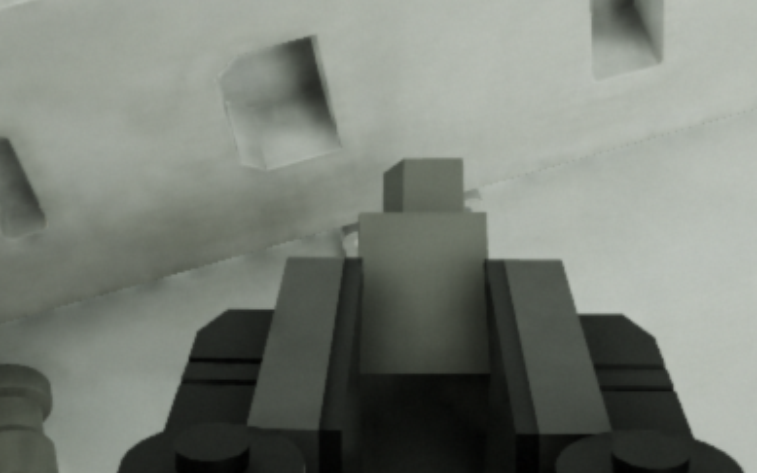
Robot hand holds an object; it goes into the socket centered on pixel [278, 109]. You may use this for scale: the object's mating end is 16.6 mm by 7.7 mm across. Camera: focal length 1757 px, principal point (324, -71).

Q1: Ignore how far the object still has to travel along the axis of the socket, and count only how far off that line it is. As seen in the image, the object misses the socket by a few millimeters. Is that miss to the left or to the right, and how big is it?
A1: To the right, 10.8 mm
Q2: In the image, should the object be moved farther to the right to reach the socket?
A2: No
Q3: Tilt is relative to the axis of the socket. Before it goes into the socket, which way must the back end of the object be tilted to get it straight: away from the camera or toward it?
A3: The back end must be tilted 11° away from the camera.
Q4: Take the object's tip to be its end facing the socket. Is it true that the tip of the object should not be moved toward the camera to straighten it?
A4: No
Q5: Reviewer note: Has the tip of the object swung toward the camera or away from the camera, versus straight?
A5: The tip has swung 11° away from the camera.
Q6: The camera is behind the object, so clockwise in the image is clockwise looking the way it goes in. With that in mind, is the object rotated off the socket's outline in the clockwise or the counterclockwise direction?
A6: It's rotated off in the clockwise direction.
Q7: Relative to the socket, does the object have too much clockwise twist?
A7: Yes.
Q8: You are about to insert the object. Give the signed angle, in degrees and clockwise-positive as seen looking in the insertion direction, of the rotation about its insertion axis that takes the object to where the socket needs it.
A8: -6°
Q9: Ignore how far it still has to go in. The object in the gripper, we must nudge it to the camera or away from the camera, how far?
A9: To the camera, 6.4 mm.
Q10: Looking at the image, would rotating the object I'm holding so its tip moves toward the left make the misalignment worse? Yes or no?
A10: No
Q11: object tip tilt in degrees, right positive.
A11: 14
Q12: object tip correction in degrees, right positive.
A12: -14
